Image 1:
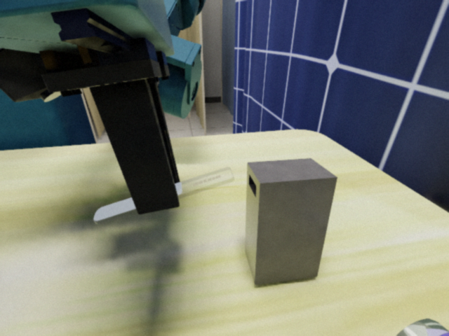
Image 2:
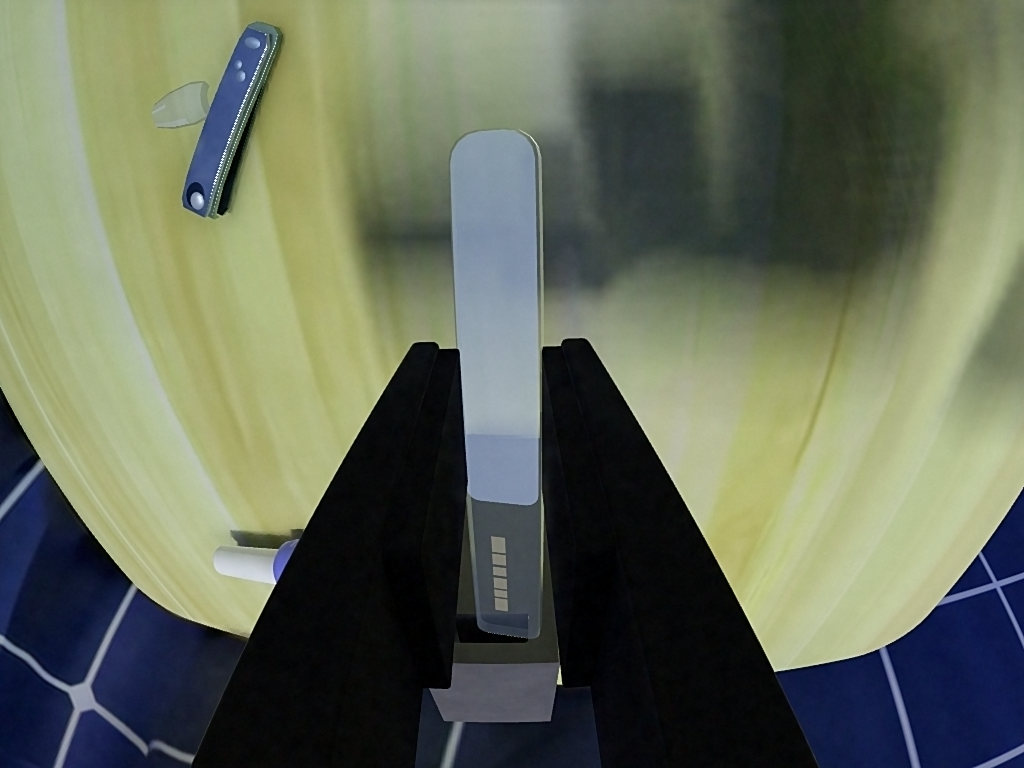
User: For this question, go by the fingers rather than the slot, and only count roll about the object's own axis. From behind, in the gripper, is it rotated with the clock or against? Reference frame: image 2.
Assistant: with
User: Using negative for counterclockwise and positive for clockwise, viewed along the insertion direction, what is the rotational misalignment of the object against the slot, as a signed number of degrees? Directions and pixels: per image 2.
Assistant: +13°
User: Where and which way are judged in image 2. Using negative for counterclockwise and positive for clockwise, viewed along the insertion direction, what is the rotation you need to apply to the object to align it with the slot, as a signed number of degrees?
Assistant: -13°
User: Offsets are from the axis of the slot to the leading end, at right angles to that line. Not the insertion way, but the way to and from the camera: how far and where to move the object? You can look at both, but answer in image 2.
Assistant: 8 mm farther from the camera
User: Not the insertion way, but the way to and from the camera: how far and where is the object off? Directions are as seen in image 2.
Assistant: 8 mm too close to the camera
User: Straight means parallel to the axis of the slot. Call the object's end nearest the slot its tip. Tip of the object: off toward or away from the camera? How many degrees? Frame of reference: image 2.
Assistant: Toward, 15°
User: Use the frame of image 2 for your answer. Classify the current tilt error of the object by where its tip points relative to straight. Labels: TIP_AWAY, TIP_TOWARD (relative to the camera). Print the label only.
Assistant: TIP_TOWARD
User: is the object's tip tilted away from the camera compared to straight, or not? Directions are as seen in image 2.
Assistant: no
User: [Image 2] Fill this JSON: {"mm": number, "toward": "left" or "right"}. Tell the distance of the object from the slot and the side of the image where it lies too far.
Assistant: {"mm": 4, "toward": "right"}
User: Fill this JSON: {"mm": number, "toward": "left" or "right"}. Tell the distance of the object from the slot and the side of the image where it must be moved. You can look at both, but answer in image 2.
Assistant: {"mm": 4, "toward": "left"}
